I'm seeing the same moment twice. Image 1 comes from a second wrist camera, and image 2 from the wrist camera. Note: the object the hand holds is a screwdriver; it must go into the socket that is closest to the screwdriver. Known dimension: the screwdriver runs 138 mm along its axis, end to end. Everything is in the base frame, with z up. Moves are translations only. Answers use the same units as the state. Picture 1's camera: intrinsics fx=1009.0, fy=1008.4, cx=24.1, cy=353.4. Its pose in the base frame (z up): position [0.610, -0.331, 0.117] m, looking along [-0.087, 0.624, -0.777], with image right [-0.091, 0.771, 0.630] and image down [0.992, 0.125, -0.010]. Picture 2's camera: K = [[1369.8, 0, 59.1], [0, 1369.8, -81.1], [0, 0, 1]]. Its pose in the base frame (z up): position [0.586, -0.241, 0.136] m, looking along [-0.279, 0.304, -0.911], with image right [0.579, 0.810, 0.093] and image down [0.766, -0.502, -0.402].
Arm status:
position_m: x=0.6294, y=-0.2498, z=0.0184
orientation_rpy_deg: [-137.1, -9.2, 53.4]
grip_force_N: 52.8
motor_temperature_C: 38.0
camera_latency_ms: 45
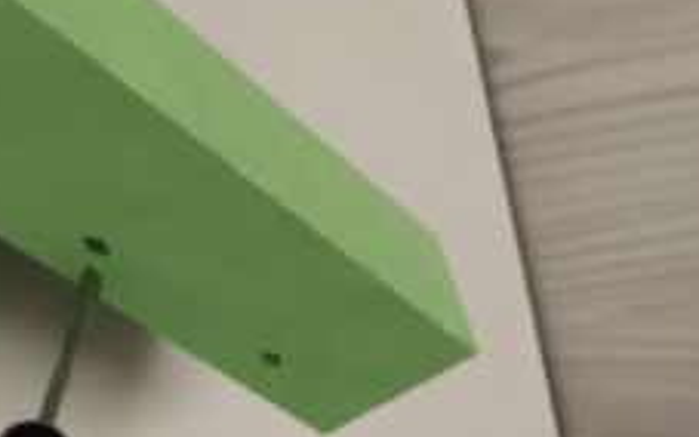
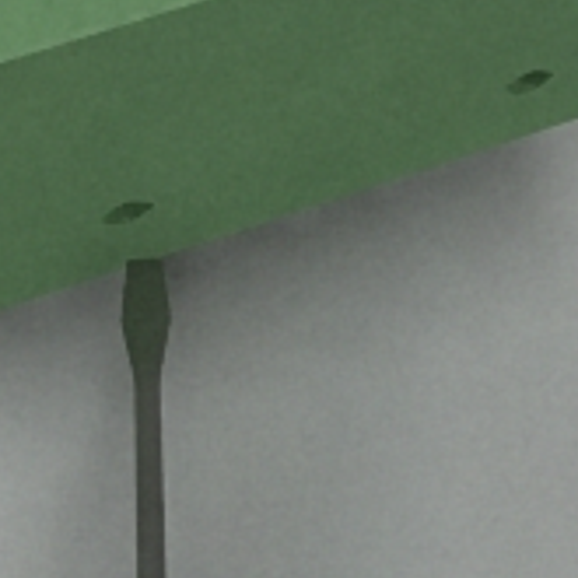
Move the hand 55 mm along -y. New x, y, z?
x=0.6294, y=-0.3048, z=0.0184
